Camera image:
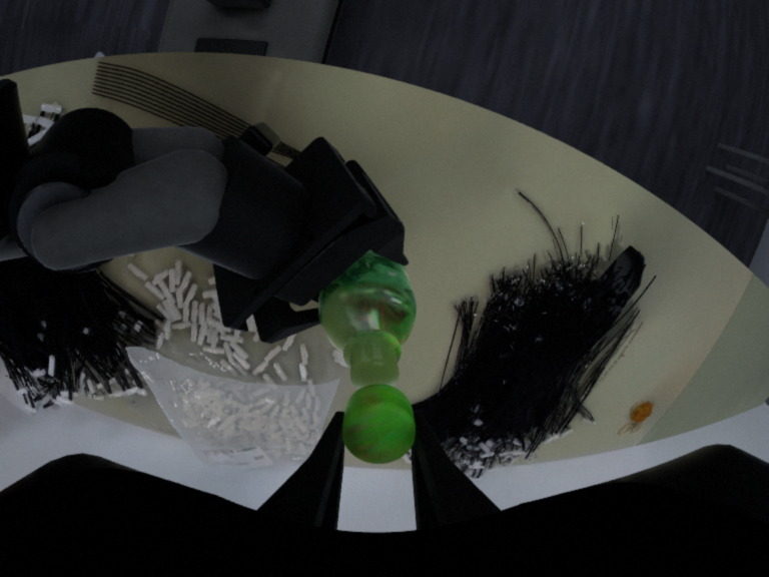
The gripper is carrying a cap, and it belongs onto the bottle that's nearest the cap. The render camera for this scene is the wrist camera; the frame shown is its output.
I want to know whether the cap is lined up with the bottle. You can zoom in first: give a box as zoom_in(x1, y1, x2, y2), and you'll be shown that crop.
zoom_in(290, 330, 470, 510)
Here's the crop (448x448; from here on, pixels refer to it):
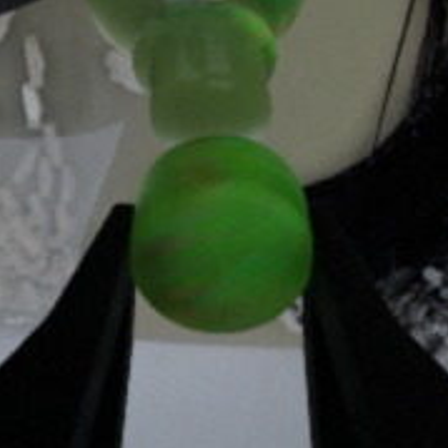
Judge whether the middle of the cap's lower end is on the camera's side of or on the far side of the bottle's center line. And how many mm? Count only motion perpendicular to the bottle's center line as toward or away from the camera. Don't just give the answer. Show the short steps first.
Leading end at [220, 209], bottle at [211, 116]
Gap along the axis ≈ 23.7 mm
Pushed straight on, it lands at [210, 117]
Its miss has a component of 1.6 px away from the camera
Scale that way ≈ 3.55 px/mm
Offset = 1.6 / 3.55 = 0.5 mm
So: far side, 0.5 mm
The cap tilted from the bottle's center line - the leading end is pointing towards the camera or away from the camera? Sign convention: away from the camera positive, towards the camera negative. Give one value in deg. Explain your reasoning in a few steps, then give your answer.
If it were straight, the cap would be seen about 51° from end-on
It's seen about 27° from end-on
Its rear end leans 51 - 27 = 24° towards the camera, so its leading end points away from the camera
So: 24
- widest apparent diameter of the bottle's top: 122 px
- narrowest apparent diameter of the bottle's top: 86 px
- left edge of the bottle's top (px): [149, 121]
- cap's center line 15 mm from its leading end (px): [221, 250]
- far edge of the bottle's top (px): [215, 157]
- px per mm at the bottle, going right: 5.1
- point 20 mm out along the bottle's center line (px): [219, 192]
